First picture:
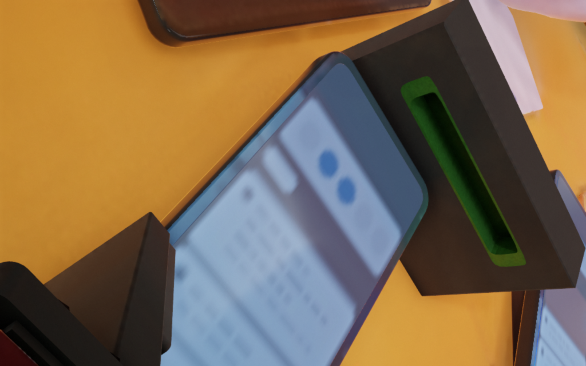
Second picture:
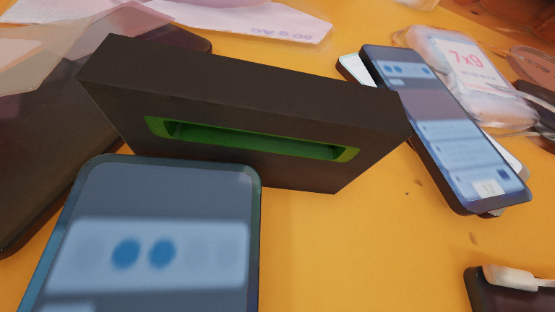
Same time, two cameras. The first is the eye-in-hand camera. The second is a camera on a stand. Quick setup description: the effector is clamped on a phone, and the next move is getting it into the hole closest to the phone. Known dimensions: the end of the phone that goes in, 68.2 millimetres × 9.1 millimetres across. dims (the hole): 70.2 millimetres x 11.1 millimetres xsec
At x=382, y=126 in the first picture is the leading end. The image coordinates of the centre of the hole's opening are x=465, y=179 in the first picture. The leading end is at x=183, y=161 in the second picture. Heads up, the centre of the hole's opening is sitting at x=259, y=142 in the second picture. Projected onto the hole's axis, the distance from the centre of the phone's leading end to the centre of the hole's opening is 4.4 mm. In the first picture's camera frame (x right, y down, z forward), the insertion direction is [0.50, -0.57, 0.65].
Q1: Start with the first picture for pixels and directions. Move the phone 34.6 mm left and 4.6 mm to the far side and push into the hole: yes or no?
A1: No. That move goes the wrong way. Tilt the phone's tail end 4.8 degrees to the near side, pivoting on its leading end. Move the phone 34.6 mm right and 4.6 mm to the far side. Then guide it straight in.
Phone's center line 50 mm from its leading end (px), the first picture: x=313, y=220
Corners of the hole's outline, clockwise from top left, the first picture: x=407, y=100, x=435, y=90, x=519, y=252, x=491, y=255
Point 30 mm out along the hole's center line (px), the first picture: x=437, y=232
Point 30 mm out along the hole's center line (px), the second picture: x=251, y=218
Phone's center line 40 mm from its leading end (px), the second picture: x=161, y=266
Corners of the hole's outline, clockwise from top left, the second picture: x=161, y=119, x=347, y=147, x=335, y=160, x=169, y=137
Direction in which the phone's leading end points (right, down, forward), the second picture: [-0.01, -0.90, 0.44]
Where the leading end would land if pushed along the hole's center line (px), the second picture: x=186, y=153
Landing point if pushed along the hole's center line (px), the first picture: x=386, y=119

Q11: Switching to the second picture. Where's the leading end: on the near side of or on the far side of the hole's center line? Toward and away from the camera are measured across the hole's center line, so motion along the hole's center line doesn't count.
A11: Far side
